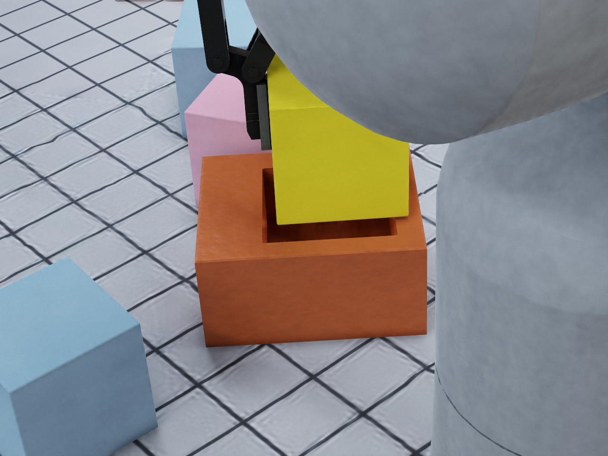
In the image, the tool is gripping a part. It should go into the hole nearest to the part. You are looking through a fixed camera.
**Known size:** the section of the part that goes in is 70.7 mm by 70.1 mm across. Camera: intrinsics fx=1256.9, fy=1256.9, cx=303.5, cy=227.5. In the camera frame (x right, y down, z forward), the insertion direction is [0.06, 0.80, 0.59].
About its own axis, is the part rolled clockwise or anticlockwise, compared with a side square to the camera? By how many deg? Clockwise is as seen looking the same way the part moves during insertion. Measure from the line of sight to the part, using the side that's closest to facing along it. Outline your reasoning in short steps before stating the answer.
Across its leading end, its midline runs from (275, 189) to (401, 180)
Square to the camera, that would run from (275, 187) to (401, 182)
So it's rolled about 3° anticlockwise
Answer: Anticlockwise, 3°

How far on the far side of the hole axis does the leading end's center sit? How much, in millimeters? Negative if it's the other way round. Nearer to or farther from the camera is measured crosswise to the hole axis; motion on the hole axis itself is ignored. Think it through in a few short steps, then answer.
Leading end at (338, 185), hole at (327, 200)
Gap along the axis ≈ 1.0 mm
Pushed straight in, it lands at (338, 186)
Its miss has a component of 13.3 px further from the camera
Scale that way ≈ 1.04 px/mm
Offset = 13.3 / 1.04 = 12.8 mm
Answer: 12.8

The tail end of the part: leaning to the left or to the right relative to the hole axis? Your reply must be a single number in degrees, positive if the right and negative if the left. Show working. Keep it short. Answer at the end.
Leading end at (338, 185)
30 mm back along its center line: (336, 139)
If it were straight, that would be at (336, 139)
The difference has a component of 0.4 px to the right
At about 1.85 px/mm, that's 0.4 / 1.85 = 0.2 mm
Its tail end leans asin(0.2 / 30) = 0° that way
Answer: 0

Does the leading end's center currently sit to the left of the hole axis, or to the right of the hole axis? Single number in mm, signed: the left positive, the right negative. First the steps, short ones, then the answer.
Leading end at (338, 185), hole at (327, 200)
Gap along the axis ≈ 1.0 mm
Pushed straight in, it lands at (338, 186)
Its miss has a component of 11.9 px to the right
Scale that way ≈ 1.81 px/mm
Offset = 11.9 / 1.81 = 6.6 mm
Answer: -6.6
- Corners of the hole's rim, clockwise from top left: (262, 168), (387, 160), (397, 235), (262, 243)
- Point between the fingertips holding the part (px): (336, 140)
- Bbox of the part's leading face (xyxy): [273, 147, 408, 226]
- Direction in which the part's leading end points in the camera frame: [0.05, 0.81, 0.59]
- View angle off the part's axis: 56°
